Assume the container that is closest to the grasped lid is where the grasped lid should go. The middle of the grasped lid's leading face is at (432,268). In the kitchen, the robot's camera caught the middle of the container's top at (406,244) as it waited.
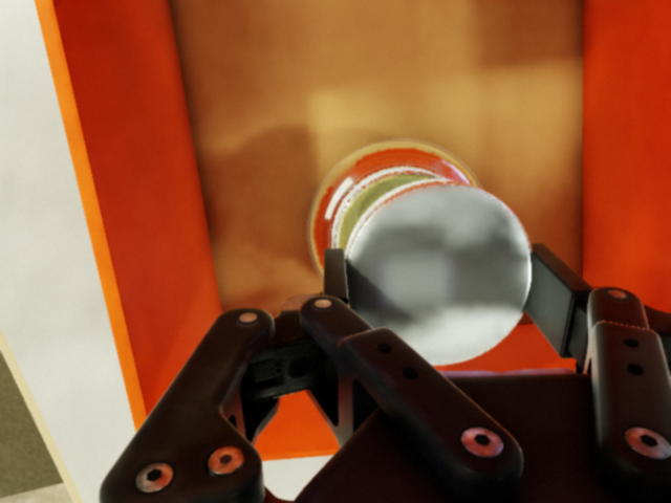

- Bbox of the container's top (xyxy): [333, 171, 480, 313]
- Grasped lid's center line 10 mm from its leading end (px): (438,275)
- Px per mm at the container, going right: 2.5
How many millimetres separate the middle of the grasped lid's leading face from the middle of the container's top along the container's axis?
Hard to tell from nearly end-on: probably 10 to 30 mm. A side view would settle it.
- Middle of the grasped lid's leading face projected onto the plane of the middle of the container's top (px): (422,254)
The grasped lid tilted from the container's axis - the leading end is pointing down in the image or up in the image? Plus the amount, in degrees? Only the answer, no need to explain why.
Down, 2°
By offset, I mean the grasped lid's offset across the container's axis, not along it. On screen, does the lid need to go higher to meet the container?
Yes
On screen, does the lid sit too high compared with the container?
No
